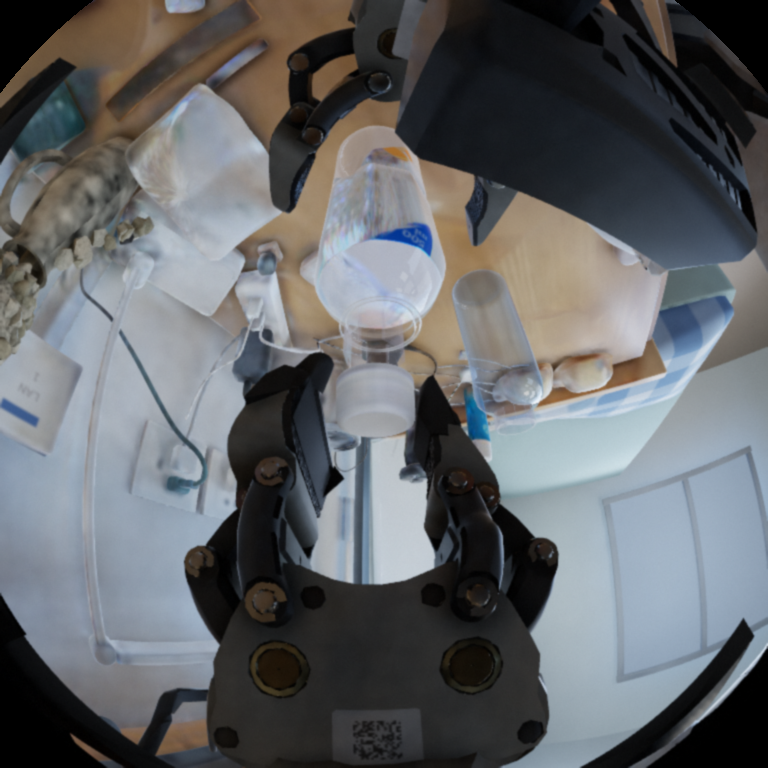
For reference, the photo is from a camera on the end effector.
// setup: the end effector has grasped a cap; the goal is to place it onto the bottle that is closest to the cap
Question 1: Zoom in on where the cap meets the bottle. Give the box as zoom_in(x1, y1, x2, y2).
zoom_in(300, 320, 450, 470)
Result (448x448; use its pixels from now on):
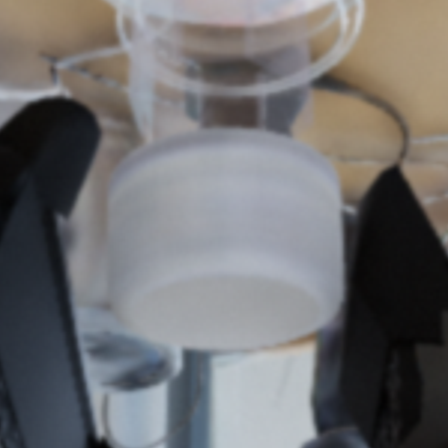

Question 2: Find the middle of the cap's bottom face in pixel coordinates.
(224, 189)

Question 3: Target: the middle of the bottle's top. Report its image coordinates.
(222, 110)

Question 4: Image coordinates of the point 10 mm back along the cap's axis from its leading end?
(225, 259)

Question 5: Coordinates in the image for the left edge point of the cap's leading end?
(108, 190)

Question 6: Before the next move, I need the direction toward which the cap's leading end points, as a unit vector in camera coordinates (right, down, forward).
[-0.03, -0.87, 0.49]

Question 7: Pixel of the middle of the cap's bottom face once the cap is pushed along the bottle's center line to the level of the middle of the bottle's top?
(223, 141)

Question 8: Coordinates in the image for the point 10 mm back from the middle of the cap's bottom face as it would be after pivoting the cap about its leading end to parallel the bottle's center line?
(224, 258)

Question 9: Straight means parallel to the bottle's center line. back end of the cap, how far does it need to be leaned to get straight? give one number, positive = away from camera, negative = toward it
-2°

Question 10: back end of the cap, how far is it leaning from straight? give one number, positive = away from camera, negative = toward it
+2°

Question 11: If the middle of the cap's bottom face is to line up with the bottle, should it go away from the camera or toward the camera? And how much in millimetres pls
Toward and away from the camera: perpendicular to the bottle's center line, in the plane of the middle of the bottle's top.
7.1 mm toward
